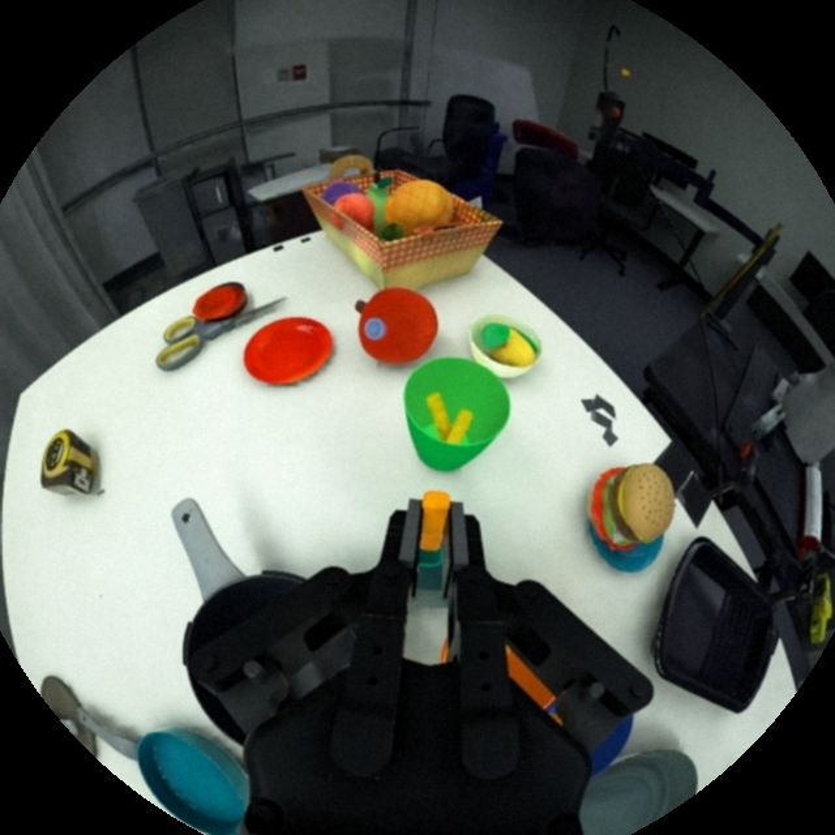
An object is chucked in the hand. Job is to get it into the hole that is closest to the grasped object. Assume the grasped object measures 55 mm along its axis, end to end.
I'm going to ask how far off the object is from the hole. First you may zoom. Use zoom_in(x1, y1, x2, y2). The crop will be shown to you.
zoom_in(370, 470, 510, 610)
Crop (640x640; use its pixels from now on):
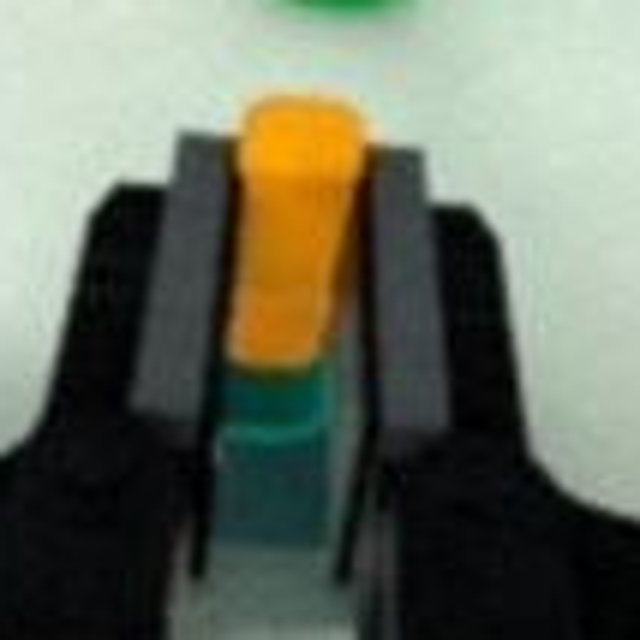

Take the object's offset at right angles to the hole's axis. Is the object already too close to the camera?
Yes

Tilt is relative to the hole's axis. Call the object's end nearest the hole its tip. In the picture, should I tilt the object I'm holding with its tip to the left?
No

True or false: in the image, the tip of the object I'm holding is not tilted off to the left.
False

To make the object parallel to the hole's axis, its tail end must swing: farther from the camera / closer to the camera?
farther

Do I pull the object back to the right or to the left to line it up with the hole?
left

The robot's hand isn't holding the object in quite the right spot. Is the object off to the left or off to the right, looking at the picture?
It's off to the right.

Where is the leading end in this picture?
(272, 334)

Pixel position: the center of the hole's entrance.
(263, 384)

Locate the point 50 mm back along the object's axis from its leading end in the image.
(302, 157)

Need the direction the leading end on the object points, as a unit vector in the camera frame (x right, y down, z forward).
[-0.02, 0.66, 0.75]

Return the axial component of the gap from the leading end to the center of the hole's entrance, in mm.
19.8 mm

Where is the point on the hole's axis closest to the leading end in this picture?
(261, 315)

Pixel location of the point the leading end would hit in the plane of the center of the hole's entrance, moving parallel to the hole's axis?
(273, 402)
